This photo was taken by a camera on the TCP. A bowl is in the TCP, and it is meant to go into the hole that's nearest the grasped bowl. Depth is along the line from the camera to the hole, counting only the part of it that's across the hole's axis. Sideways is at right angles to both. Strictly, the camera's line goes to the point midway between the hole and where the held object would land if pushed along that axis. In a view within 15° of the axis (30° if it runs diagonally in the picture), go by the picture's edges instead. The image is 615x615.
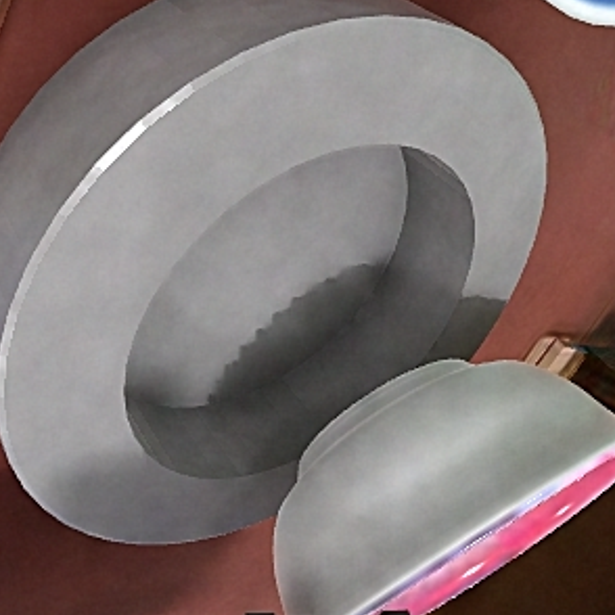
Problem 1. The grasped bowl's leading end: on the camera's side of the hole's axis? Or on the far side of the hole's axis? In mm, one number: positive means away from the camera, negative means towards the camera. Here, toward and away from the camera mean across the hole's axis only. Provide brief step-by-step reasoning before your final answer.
Leading end at [386, 422], hole at [318, 331]
Gap along the axis ≈ 7.4 mm
Pushed straight in, it lands at [365, 399]
Its miss has a component of 81.3 px away from the camera
Scale that way ≈ 2.67 px/mm
Offset = 81.3 / 2.67 = 30.4 mm
Final answer: 30.4

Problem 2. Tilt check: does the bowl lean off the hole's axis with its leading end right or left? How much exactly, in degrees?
8° right

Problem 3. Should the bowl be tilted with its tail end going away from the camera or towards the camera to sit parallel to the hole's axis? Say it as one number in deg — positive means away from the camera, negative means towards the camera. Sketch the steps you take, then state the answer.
If it were straight, the bowl would be seen about 64° from end-on
It's seen about 73° from end-on
Its tail end leans 73 - 64 = 9° away from the camera, so its leading end points towards the camera
Final answer: -9

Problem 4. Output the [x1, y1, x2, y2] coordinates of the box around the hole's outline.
[123, 145, 473, 478]

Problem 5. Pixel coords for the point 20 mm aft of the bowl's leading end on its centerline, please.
[438, 502]

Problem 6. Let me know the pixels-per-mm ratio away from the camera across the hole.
3.2

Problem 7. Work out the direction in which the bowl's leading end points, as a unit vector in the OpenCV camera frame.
[-0.50, -0.75, 0.42]

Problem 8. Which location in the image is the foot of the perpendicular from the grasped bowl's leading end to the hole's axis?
[341, 358]

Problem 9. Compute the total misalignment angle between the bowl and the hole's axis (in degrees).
12
